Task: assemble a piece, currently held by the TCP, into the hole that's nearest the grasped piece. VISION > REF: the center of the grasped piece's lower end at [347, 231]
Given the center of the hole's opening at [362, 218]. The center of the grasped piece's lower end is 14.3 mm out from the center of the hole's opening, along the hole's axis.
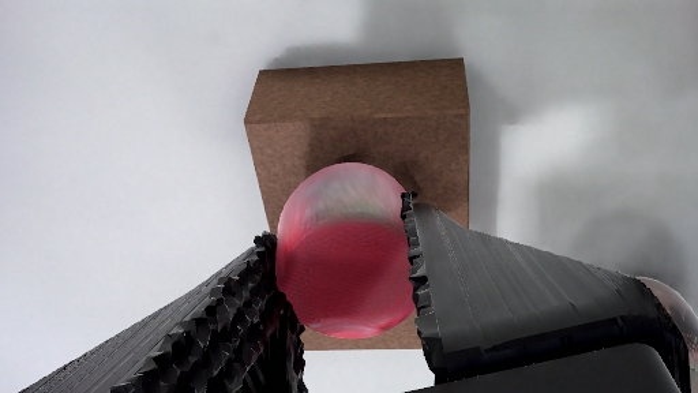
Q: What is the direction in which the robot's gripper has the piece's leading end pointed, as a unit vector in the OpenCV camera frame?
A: [-0.07, -0.65, 0.75]
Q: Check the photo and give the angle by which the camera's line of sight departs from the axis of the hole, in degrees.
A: 41.9
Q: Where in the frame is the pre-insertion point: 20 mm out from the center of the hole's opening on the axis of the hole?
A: [357, 283]
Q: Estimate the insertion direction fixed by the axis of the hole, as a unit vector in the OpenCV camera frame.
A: [0.06, -0.64, 0.76]
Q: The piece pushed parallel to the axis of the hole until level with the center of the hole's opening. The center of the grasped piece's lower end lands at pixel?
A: [351, 186]
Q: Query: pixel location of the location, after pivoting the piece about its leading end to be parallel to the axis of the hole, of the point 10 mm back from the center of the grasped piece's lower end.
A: [344, 267]
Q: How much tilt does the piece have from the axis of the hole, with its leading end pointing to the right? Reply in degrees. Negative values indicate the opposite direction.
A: -7.7
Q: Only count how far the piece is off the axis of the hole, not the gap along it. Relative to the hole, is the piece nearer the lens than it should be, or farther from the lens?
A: Nearer
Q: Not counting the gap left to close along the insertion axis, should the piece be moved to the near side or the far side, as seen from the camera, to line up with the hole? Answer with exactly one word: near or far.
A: far
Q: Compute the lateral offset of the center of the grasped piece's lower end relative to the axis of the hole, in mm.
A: 9.4
